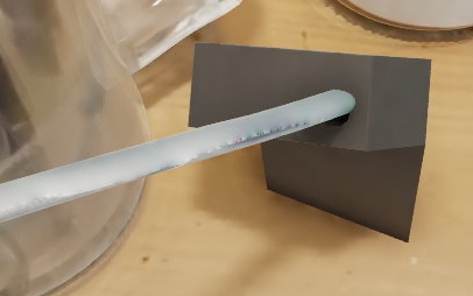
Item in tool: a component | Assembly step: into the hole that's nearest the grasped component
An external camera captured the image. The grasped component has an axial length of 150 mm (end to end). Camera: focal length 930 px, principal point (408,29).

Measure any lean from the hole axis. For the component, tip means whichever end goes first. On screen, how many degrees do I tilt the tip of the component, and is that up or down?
8.6°, down

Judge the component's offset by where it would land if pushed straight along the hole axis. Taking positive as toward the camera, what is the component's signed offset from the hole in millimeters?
+4 mm

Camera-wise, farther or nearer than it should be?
Nearer

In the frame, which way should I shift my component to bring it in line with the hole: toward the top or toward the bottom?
bottom

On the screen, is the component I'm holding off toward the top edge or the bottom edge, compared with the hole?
top

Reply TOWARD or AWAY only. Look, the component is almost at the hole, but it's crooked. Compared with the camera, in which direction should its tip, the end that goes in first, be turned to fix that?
TOWARD

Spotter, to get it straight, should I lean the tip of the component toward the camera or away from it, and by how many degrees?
Toward the camera, 4.0°

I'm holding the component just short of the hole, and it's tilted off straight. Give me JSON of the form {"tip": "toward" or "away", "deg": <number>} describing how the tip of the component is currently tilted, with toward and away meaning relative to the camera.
{"tip": "away", "deg": 4.0}
